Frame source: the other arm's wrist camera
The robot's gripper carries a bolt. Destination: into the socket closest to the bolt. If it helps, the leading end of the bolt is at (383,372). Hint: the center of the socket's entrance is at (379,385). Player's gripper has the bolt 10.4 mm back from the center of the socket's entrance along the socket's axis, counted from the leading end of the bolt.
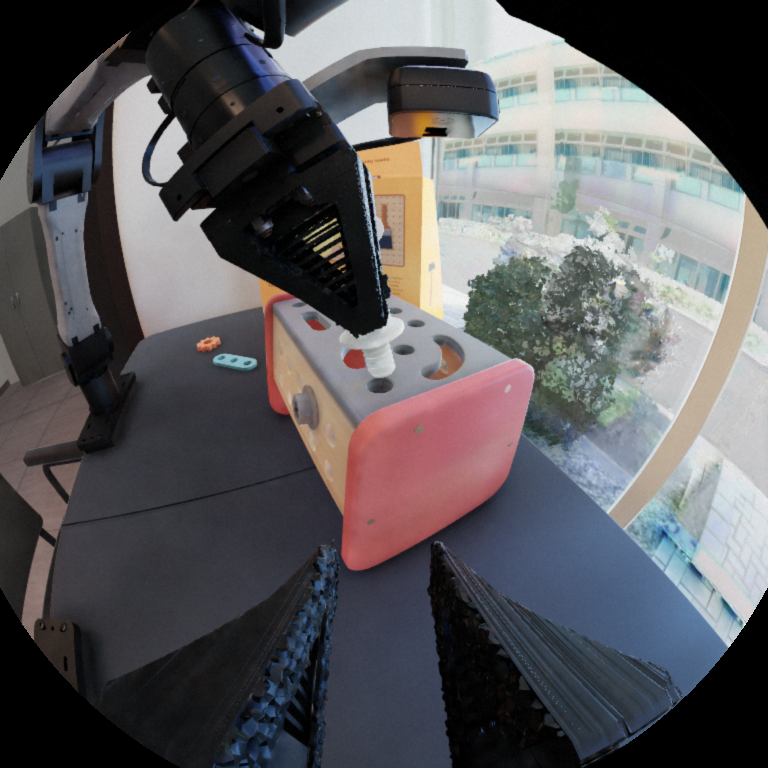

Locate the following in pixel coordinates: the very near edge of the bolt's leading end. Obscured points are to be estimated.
(383,378)

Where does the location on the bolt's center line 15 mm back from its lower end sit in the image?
(376,348)

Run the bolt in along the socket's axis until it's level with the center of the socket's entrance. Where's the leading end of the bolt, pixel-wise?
(383,387)

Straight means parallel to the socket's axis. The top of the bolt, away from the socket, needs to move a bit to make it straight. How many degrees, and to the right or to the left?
14° to the right

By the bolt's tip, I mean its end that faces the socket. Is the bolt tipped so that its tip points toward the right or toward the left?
Its tip points toward the right.

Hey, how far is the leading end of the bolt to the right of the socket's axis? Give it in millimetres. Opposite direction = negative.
2.0

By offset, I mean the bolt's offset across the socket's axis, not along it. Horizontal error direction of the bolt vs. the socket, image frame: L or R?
R

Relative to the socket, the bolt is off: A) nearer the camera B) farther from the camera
A

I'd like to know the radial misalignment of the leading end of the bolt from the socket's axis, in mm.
3.4
